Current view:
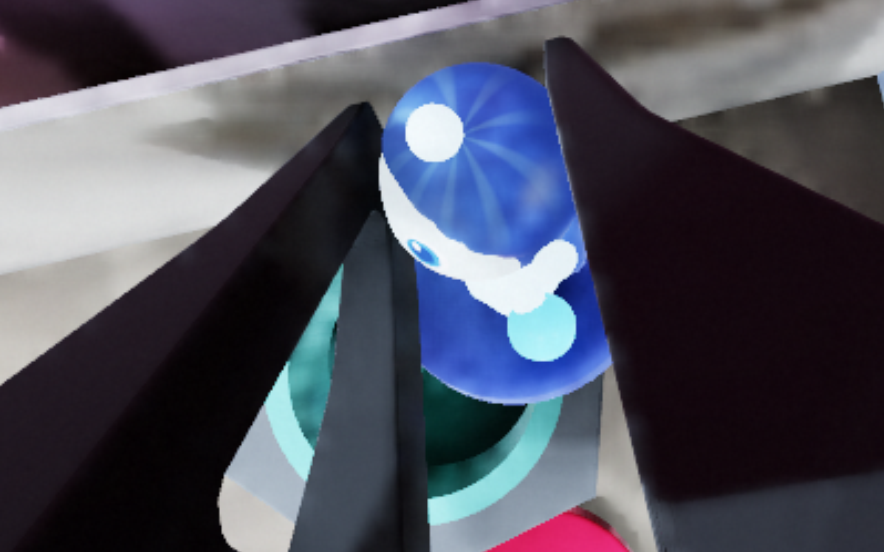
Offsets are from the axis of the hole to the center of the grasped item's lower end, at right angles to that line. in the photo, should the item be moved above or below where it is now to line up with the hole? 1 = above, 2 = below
2

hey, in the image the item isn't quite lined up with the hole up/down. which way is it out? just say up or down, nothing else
up

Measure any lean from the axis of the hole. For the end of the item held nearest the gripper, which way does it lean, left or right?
left

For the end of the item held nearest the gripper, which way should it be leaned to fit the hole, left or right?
right

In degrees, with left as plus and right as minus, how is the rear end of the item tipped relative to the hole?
+10°

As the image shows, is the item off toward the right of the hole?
Yes

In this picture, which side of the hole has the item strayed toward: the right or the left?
It has strayed toward the right.

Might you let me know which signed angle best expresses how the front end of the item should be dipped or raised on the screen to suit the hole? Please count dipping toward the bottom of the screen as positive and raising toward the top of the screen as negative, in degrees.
-16°
